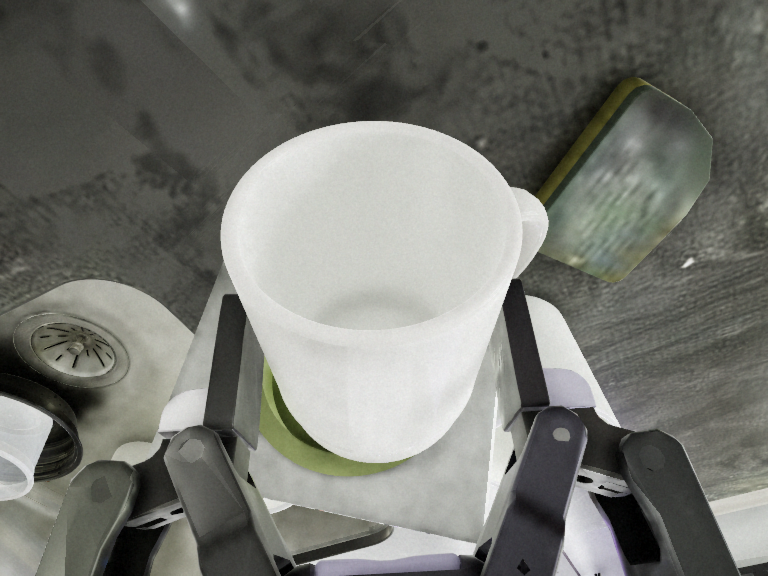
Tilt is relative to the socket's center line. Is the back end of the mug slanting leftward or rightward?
It slants rightward.
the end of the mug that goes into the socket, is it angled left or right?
left
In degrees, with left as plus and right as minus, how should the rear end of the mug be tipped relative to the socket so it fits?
+2°
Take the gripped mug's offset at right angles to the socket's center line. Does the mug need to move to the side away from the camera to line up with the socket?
Yes
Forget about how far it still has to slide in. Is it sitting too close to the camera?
Yes
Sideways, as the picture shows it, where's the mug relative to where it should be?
Too far right
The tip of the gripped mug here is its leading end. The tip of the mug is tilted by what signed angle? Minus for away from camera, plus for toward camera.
+8°
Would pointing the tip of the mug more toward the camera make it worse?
Yes
